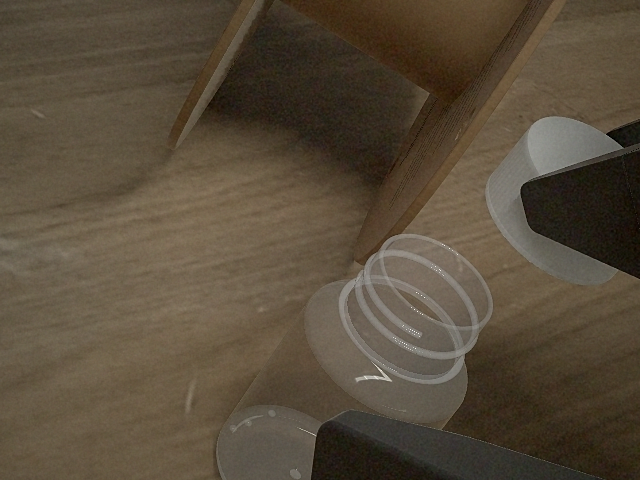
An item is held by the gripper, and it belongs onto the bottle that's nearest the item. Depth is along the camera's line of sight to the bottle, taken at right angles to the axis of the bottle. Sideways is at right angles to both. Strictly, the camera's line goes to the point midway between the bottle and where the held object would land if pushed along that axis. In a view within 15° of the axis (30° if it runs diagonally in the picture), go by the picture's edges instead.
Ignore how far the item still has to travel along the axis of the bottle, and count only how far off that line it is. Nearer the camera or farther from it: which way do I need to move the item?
Nearer the camera.
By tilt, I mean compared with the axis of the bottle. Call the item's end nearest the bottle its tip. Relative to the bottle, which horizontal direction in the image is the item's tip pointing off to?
Left
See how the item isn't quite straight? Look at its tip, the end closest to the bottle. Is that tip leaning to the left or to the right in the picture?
Left
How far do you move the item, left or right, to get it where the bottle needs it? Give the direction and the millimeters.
14 mm left
